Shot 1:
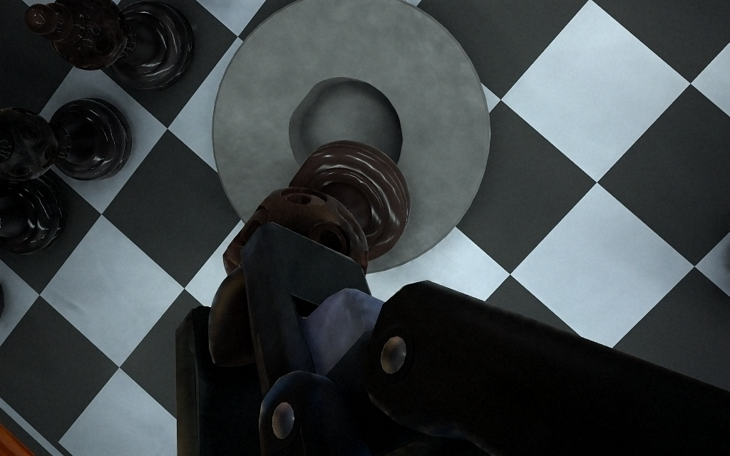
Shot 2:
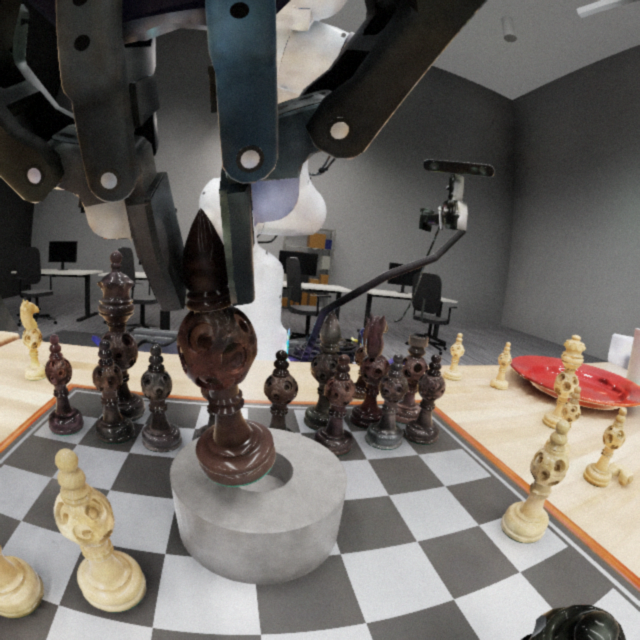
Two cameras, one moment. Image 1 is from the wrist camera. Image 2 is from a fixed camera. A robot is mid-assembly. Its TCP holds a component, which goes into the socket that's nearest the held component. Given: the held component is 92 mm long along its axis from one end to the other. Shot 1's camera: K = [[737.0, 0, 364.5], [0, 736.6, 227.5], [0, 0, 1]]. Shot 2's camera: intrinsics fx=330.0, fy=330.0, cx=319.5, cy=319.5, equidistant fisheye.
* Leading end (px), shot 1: (353, 197)
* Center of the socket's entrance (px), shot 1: (345, 135)
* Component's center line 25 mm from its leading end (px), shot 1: (329, 226)
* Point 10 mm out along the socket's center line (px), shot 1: (338, 135)
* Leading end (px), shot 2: (237, 459)
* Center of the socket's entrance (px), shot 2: (258, 468)
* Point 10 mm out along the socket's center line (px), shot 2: (259, 450)
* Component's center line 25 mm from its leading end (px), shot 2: (226, 406)
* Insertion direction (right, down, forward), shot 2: [-0.10, 0.98, 0.17]
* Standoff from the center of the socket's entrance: 14.4 mm
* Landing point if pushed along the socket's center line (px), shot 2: (238, 487)
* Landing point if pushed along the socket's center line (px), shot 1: (363, 193)
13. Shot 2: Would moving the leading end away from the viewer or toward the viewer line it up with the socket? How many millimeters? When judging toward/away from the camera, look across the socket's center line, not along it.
Away, 14.3 mm
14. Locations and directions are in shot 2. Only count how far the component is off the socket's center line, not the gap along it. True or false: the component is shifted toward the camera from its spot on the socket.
True
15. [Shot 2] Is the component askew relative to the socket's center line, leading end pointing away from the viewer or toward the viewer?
Away
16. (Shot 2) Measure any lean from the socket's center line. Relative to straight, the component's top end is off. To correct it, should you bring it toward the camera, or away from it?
away
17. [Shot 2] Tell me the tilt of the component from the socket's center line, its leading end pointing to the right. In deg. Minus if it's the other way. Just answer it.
9
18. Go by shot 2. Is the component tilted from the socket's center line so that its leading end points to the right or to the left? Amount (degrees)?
Right, 9°
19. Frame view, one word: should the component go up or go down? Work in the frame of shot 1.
up
